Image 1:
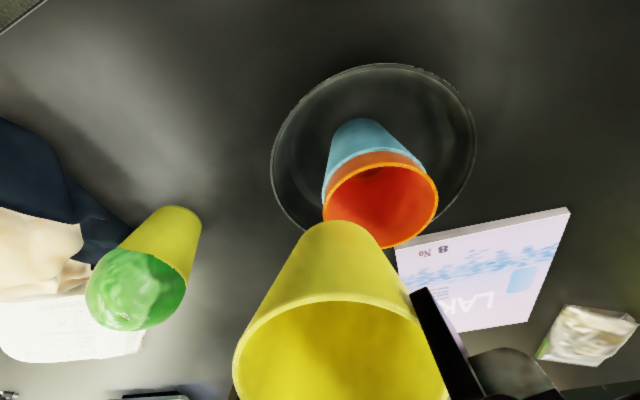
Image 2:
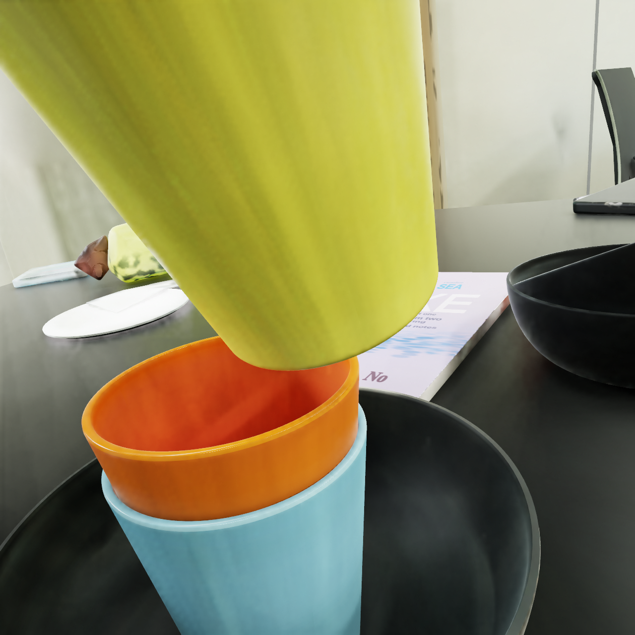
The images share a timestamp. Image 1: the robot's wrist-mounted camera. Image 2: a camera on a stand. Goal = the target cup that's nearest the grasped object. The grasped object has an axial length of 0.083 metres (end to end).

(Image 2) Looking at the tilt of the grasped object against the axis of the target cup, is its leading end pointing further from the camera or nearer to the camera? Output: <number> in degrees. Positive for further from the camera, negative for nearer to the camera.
13
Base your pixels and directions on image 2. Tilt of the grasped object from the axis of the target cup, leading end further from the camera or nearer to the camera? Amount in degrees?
Further, 13°
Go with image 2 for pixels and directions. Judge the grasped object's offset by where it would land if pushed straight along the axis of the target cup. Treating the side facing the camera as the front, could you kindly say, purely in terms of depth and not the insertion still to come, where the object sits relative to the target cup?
In front of it
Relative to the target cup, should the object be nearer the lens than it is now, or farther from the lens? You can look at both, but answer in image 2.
Farther
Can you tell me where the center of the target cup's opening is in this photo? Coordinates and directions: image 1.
(379,212)
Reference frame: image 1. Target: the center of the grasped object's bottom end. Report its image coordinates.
(336,256)
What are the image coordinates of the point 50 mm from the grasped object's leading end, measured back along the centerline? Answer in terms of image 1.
(338,314)
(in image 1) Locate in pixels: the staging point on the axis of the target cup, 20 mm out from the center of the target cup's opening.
(386,233)
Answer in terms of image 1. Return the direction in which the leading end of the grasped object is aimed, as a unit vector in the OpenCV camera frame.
[0.05, -0.34, 0.94]
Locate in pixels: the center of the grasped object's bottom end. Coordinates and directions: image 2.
(329,298)
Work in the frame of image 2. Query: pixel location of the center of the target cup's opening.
(224,376)
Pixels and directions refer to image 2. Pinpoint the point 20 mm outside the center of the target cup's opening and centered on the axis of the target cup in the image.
(210,311)
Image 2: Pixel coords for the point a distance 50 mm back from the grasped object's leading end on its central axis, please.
(248,96)
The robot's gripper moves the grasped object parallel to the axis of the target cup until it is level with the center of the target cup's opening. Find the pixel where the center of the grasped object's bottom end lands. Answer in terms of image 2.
(341,378)
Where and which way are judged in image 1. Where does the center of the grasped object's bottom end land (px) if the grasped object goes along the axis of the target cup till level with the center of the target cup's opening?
(334,232)
